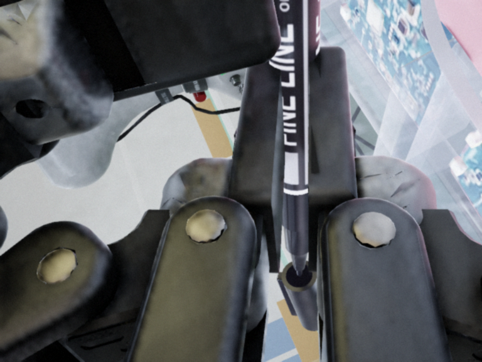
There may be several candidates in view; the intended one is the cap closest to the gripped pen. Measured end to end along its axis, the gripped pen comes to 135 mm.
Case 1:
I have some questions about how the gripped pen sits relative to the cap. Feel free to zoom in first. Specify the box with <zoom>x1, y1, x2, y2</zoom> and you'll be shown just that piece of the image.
<zoom>250, 210, 350, 310</zoom>
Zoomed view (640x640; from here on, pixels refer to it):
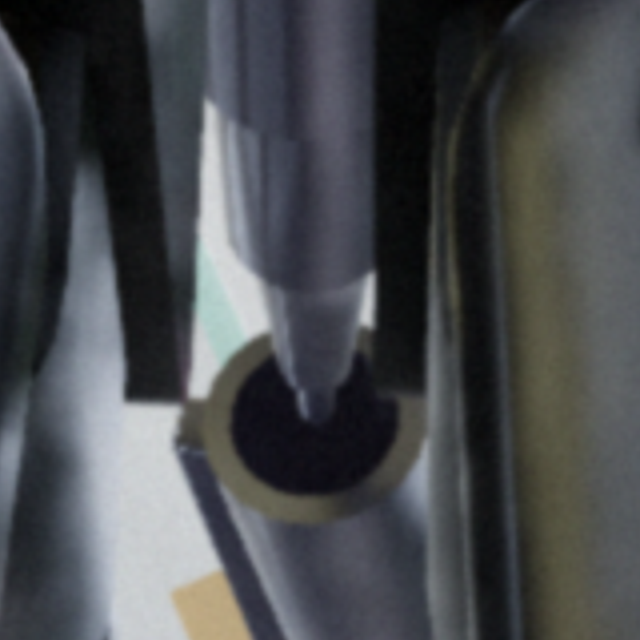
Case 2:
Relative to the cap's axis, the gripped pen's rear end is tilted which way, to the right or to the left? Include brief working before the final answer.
Leading end at x=316, y=419
20 mm back along its center line: x=308, y=149
If it were straight, that would be at x=240, y=187
The difference has a component of 77.7 px to the right
At about 23.93 px/mm, that's 77.7 / 23.93 = 3.2 mm
Its rear end leans asin(3.2 / 20) = 9° that way, so its leading end points to the left
Answer: Right
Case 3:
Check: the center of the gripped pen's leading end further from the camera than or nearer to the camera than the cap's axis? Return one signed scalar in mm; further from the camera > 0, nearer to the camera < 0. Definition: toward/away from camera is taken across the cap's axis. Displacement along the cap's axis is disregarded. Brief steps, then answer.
Leading end at x=316, y=419, cap at x=314, y=418
Gap along the axis ≈ 2.8 mm
Pushed straight in, it lands at x=326, y=448
Its miss has a component of 32.3 px nearer to the camera
Scale that way ≈ 18.89 px/mm
Offset = 32.3 / 18.89 = 1.7 mm
Answer: -1.7
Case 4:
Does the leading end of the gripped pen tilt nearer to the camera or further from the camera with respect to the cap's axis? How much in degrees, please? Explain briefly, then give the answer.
Leading end at x=316, y=419
20 mm back along its center line: x=308, y=149
If it were straight, that would be at x=240, y=187
The difference has a component of 19.2 px further from the camera
At about 20.04 px/mm, that's 19.2 / 20.04 = 1.0 mm
Its rear end leans asin(1.0 / 20) = 3° that way, so its leading end points nearer to the camera
Answer: 3° nearer
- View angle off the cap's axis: 30°
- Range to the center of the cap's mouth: 14.2 cm
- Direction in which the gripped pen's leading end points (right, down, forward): [0.11, 0.71, 0.70]
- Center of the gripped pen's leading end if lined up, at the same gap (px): x=304, y=389
